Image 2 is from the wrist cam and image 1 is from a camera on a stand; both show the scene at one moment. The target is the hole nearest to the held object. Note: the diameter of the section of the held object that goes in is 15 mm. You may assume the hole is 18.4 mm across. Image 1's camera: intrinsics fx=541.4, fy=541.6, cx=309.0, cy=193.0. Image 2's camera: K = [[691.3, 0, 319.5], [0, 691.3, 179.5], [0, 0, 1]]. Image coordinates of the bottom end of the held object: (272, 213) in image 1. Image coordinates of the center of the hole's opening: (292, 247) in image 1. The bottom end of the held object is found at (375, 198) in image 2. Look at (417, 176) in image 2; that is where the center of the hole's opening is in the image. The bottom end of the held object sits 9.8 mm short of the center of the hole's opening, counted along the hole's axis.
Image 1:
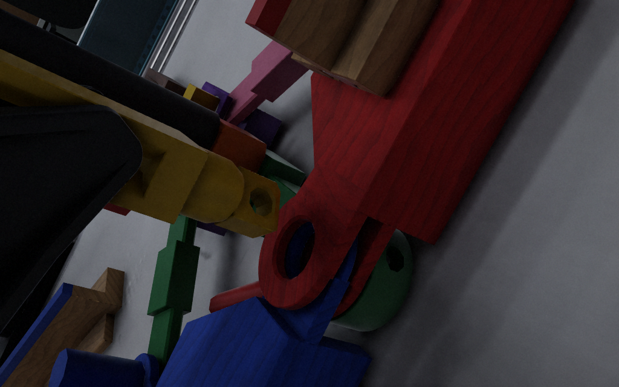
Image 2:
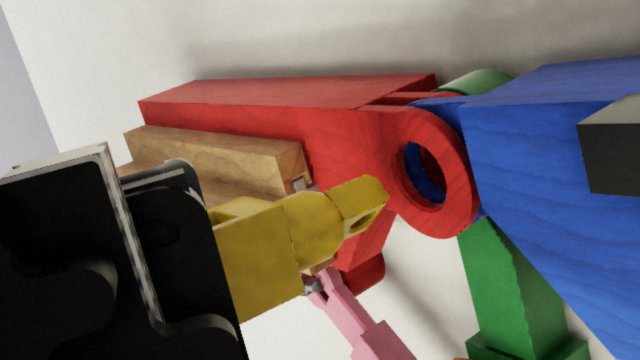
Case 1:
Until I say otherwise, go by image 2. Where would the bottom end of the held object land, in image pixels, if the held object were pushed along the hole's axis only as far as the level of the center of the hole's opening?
(403, 183)
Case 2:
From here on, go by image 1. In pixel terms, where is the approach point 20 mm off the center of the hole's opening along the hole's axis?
(235, 226)
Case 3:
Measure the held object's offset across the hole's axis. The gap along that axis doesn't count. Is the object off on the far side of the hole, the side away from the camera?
Yes
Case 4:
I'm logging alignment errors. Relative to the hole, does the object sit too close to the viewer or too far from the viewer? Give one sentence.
It sits too far from the viewer.
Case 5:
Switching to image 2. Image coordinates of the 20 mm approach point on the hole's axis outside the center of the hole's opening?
(359, 208)
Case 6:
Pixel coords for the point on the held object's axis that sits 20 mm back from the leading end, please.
(312, 225)
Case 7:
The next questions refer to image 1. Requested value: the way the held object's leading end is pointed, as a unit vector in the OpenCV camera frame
[0.73, 0.33, 0.60]
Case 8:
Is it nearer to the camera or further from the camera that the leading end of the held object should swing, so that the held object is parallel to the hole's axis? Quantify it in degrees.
Nearer, 4°
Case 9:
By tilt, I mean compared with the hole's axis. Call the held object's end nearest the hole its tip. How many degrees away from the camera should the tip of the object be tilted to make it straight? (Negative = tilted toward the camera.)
-4°
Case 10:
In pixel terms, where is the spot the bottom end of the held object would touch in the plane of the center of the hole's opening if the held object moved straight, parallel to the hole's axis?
(299, 224)
